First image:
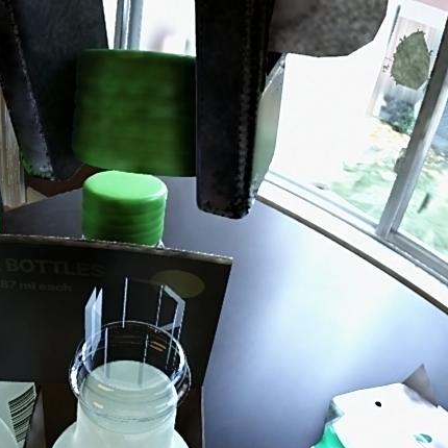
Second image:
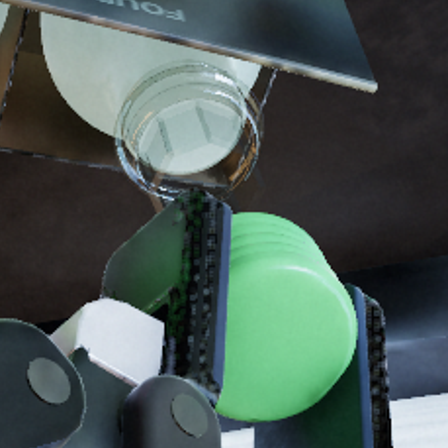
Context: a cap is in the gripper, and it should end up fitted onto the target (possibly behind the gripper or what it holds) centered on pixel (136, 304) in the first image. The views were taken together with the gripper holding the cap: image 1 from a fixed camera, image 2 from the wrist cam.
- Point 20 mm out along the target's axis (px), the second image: (228, 252)
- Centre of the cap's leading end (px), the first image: (149, 158)
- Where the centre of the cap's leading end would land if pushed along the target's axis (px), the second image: (207, 187)
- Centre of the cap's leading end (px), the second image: (241, 288)
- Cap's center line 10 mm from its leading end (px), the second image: (257, 320)
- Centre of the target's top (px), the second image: (207, 189)
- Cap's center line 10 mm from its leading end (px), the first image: (155, 100)
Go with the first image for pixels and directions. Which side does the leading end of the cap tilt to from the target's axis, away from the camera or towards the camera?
Towards
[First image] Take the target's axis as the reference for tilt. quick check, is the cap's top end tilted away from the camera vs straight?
yes
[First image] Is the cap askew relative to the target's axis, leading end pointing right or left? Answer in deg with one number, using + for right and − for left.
-0.3
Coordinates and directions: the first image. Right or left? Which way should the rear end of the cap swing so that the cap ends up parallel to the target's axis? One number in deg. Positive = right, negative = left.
-0.3
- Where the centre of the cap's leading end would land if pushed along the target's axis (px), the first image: (135, 303)
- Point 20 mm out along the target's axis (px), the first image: (144, 215)
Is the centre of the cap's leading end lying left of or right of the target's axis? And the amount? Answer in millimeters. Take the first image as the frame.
0 mm
